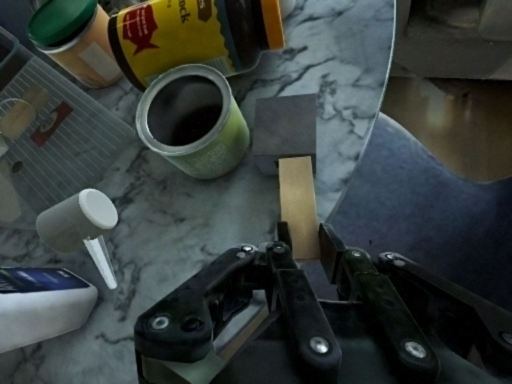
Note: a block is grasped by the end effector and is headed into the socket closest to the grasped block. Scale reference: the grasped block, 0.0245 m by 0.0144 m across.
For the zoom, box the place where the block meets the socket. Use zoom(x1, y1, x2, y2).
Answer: zoom(200, 120, 400, 320)
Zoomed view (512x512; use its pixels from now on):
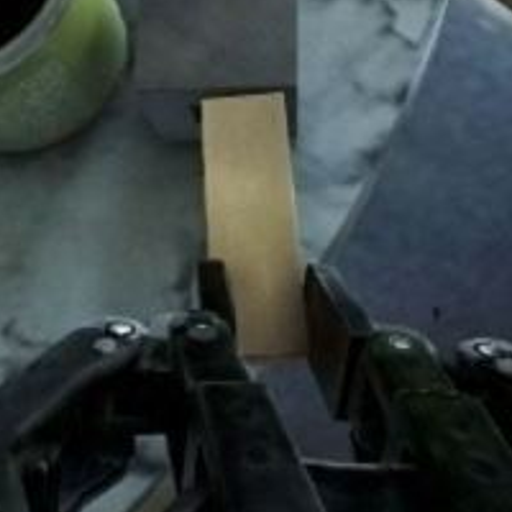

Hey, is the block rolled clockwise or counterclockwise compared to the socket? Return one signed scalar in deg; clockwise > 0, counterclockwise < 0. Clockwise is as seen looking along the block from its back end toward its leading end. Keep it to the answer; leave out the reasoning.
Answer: +3

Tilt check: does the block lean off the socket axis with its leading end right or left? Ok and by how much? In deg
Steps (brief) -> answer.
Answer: Leading end at (242, 107)
50 mm back along its center line: (253, 266)
If it were straight, that would be at (238, 270)
The difference has a component of 14.7 px right
At about 3.63 px/mm, that's 14.7 / 3.63 = 4.0 mm
Its back end leans asin(4.0 / 50) = 5° that way, so its leading end points left
So: 5° left

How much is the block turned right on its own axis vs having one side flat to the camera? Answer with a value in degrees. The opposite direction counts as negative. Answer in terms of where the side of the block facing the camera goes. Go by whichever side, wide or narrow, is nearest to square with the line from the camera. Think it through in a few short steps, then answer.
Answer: Across its leading end, its midline runs from (202, 110) to (283, 103)
Square to the camera, that would run from (202, 110) to (283, 103)
So it's rolled about 0°
So: 0

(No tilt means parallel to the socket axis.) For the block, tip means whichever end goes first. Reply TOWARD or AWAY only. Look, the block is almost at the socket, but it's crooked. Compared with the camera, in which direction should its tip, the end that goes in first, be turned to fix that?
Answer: TOWARD

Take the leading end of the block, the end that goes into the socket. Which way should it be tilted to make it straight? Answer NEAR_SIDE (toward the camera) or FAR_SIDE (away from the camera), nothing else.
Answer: NEAR_SIDE
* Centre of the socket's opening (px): (231, 113)
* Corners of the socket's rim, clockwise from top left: (188, 105), (270, 102), (272, 121), (195, 123)
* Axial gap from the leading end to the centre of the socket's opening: 3.9 mm
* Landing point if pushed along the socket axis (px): (242, 95)
